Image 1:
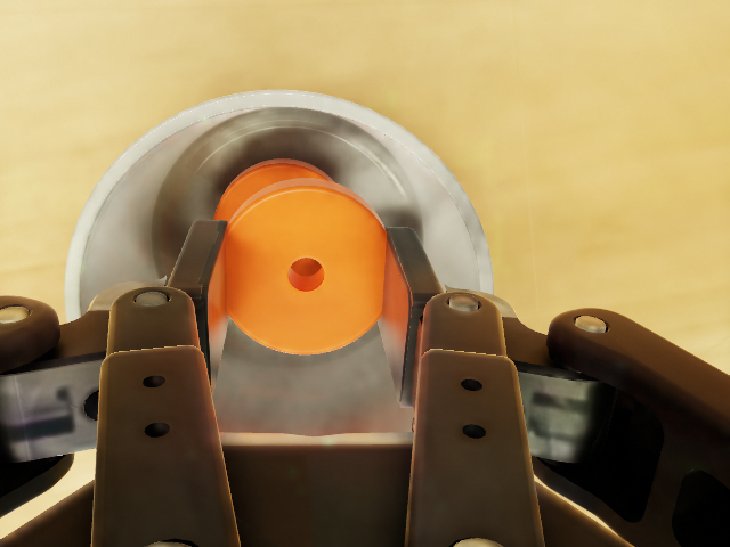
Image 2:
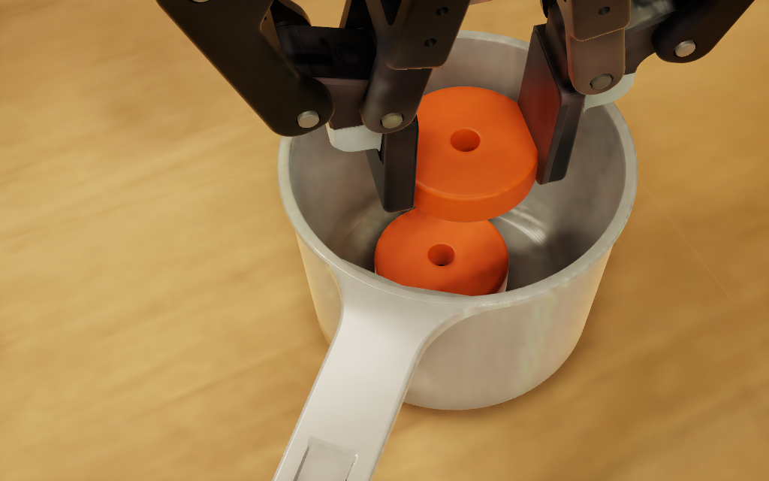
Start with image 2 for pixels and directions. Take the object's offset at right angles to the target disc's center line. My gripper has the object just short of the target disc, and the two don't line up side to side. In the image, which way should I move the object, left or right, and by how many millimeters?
Left, 4.9 mm
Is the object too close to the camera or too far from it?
Too far
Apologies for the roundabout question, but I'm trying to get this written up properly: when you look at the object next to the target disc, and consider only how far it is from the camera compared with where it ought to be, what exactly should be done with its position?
Move it closer to the camera
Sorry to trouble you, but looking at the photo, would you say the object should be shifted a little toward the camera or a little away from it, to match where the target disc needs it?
toward
